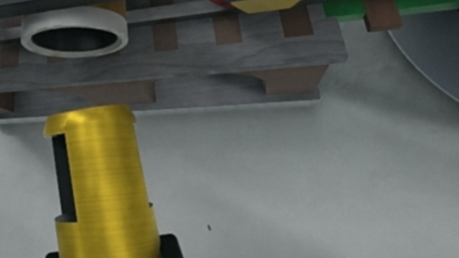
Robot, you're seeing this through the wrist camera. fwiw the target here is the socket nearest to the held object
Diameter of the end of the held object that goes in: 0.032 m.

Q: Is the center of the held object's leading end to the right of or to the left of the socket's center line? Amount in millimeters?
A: right, 4.2 mm
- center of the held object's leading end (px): [87, 111]
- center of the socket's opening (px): [74, 42]
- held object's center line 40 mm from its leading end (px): [108, 240]
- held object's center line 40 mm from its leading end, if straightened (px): [91, 243]
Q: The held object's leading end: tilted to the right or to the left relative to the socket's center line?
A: left
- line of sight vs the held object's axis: 86°
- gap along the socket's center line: 26.6 mm
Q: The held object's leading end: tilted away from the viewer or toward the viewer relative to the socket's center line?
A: toward
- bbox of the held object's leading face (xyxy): [45, 103, 129, 118]
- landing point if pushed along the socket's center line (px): [85, 37]
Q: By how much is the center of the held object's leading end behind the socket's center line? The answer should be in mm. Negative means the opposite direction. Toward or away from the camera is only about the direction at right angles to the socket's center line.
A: -5.4
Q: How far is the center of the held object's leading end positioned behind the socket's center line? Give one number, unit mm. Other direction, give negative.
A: -5.4
